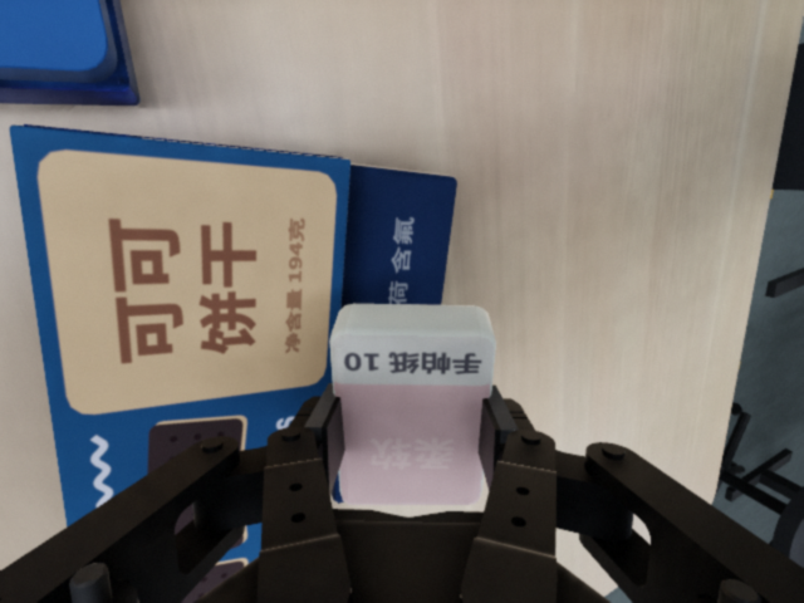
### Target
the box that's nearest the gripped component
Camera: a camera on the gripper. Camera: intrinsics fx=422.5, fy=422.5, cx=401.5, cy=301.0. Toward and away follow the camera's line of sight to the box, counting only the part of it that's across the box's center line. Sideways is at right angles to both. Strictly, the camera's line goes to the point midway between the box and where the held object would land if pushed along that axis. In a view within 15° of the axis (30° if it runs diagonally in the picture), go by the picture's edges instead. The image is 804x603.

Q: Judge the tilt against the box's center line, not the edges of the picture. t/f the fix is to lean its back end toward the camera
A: false

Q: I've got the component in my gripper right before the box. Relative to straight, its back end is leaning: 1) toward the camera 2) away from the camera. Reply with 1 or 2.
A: 1

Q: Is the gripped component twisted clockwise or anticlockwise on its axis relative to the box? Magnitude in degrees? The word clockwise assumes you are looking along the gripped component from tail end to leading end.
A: Anticlockwise, 5.4 degrees

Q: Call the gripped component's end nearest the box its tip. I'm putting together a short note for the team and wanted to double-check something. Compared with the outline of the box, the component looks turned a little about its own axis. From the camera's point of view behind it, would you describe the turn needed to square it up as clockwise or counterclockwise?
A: Clockwise

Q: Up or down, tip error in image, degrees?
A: Up 25.1°

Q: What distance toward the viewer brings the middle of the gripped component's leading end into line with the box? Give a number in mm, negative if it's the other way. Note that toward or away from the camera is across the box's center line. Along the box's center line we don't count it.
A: -7

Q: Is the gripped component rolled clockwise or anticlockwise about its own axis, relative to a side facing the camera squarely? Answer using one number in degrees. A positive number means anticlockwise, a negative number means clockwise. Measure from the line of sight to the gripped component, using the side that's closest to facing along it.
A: -1.0
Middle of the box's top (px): [394, 347]
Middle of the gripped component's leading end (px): [412, 389]
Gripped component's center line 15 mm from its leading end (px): [412, 415]
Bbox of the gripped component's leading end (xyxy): [341, 301, 489, 462]
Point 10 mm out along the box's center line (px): [403, 355]
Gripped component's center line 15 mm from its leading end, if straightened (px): [432, 408]
